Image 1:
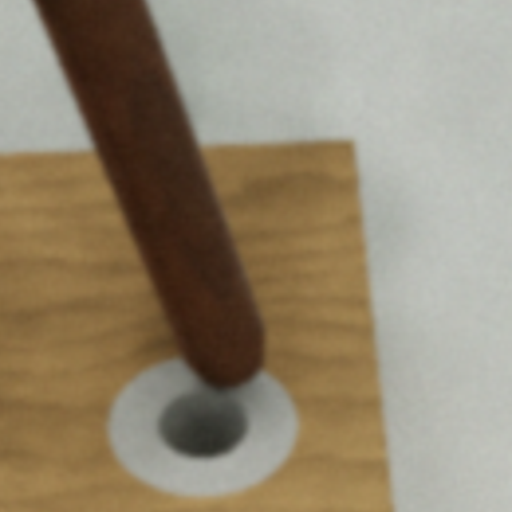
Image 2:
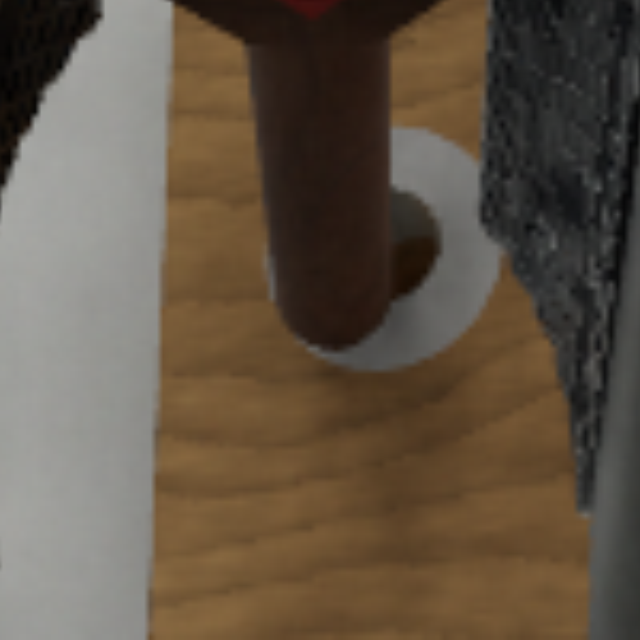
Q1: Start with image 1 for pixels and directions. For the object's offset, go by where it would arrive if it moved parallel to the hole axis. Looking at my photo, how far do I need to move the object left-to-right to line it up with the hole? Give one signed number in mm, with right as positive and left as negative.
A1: -4.0 mm
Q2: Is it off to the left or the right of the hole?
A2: right
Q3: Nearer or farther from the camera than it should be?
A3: farther
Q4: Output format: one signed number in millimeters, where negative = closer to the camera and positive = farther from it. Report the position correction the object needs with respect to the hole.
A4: -6.7
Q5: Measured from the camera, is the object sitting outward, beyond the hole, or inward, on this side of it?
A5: Outward
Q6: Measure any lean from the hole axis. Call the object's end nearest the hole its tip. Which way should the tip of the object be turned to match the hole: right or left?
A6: Left
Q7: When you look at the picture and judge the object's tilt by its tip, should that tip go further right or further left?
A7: The tip should go further left.
